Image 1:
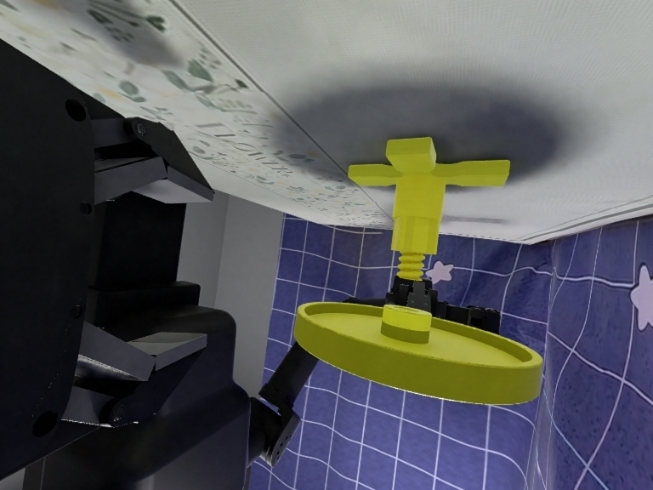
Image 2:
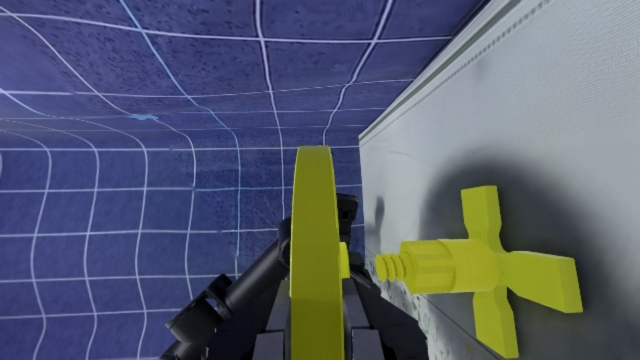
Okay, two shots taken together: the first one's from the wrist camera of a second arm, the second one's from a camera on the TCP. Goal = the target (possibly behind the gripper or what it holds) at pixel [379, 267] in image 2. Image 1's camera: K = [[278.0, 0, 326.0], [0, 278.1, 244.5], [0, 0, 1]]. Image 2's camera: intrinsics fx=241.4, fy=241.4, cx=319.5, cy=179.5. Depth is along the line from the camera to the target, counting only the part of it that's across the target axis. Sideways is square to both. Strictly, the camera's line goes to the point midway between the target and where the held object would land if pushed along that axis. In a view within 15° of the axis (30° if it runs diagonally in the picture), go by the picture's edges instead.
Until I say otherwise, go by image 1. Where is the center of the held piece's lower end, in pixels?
(407, 309)
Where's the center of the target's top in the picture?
(410, 278)
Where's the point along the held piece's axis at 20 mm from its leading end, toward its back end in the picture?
(404, 332)
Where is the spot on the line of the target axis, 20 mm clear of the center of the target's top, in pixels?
(407, 301)
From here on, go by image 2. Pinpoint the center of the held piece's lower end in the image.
(346, 269)
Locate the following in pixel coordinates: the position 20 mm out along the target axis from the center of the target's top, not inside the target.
(354, 268)
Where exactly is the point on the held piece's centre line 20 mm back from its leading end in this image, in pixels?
(320, 269)
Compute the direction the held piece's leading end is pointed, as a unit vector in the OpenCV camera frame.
[1.00, -0.02, 0.02]
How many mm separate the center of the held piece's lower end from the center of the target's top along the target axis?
27.4 mm
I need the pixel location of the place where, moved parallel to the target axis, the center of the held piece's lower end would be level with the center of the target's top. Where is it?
(380, 267)
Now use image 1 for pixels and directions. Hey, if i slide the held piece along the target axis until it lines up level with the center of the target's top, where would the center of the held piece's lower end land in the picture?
(411, 278)
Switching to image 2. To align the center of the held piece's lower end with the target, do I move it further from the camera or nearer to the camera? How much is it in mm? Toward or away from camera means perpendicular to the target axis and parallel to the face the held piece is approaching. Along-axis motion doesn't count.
Hard to tell from this view: somewhere between 1.0 mm nearer and 9.0 mm further. A closer look or another angle would help.
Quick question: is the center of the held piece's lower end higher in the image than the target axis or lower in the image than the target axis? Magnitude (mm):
Lower, 0.3 mm
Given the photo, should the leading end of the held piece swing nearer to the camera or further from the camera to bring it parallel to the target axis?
Further
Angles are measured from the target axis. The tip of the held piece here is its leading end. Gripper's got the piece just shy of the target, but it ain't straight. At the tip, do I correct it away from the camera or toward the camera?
Away
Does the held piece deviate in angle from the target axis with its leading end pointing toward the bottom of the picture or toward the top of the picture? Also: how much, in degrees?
Down, 1°
